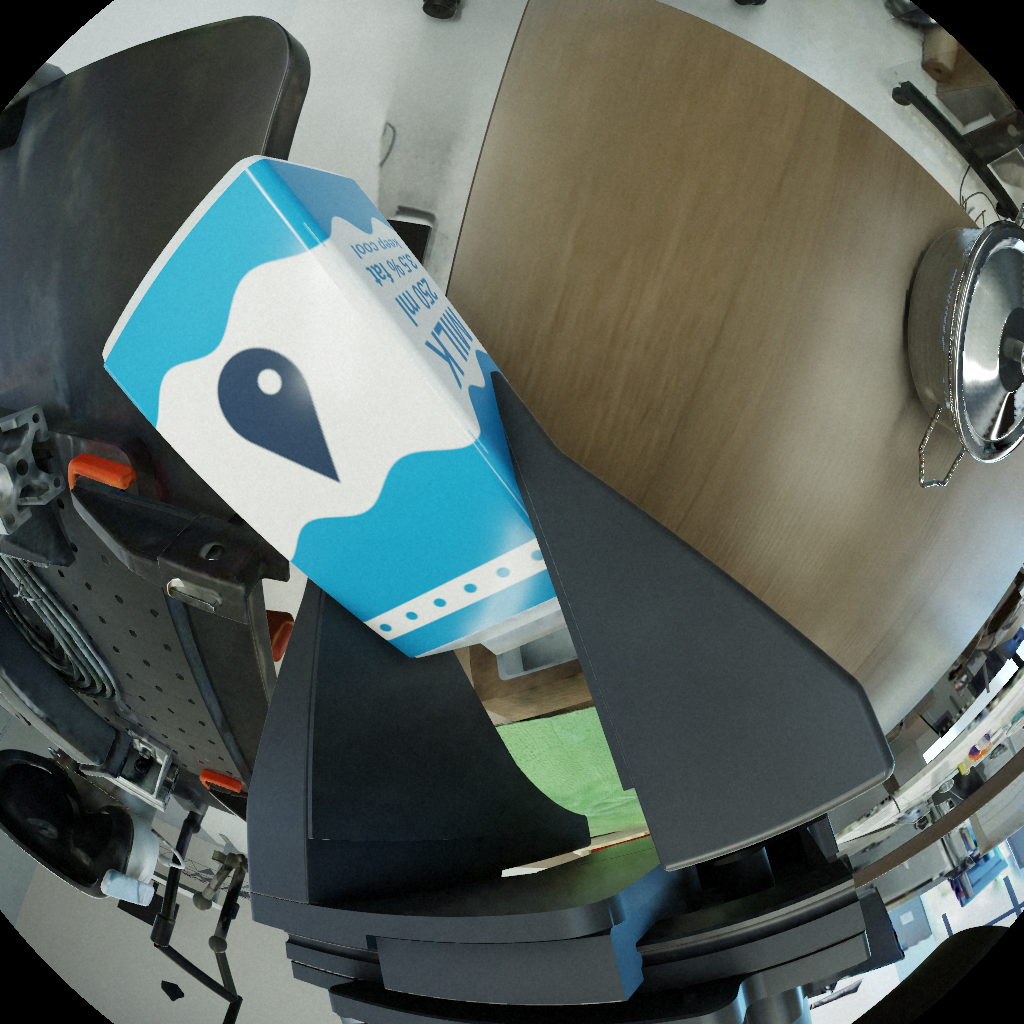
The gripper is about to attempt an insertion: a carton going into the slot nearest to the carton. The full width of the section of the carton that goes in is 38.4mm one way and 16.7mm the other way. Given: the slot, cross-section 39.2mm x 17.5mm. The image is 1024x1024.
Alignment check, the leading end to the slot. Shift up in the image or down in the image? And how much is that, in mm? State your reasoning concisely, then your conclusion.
Leading end at (561, 626), slot at (564, 629)
Gap along the axis ≈ 14.3 mm
Pushed straight in, it lands at (577, 644)
Its miss has a component of 17.6 px down in the image
Scale that way ≈ 3.33 px/mm
Offset = 17.6 / 3.33 = 5.3 mm
Final answer: 5.3 mm up
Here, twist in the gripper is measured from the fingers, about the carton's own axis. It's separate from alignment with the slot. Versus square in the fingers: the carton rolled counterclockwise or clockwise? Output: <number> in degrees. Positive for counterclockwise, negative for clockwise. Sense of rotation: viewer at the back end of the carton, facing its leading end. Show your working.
Across its leading end, its midline runs from (498, 653) to (630, 595)
Square in the fingers, that would run from (498, 654) to (629, 594)
So it's rolled about 1° clockwise
Final answer: -1
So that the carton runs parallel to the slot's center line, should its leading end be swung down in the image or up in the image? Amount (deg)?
13° up
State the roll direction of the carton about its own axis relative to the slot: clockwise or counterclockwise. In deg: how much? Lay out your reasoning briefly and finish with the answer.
Across its leading end, its midline runs from (498, 653) to (630, 595)
Matched to the slot, that would run from (498, 653) to (630, 595)
So it's rolled about 0°
Final answer: 0°
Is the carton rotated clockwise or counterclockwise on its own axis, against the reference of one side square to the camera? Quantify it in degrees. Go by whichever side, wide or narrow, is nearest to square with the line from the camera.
26° clockwise
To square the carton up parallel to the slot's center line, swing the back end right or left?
Right
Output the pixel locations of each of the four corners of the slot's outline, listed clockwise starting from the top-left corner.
(497, 624), (621, 579), (640, 633), (506, 677)
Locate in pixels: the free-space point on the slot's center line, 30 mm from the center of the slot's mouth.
(525, 583)
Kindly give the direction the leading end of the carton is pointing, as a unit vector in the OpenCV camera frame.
[0.55, 0.67, 0.51]
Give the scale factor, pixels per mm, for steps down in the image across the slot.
3.3
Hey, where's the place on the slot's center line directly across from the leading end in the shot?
(548, 609)
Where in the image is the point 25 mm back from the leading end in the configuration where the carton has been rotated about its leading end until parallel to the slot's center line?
(523, 583)
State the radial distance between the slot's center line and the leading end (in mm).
6.2
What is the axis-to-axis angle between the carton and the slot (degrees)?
17
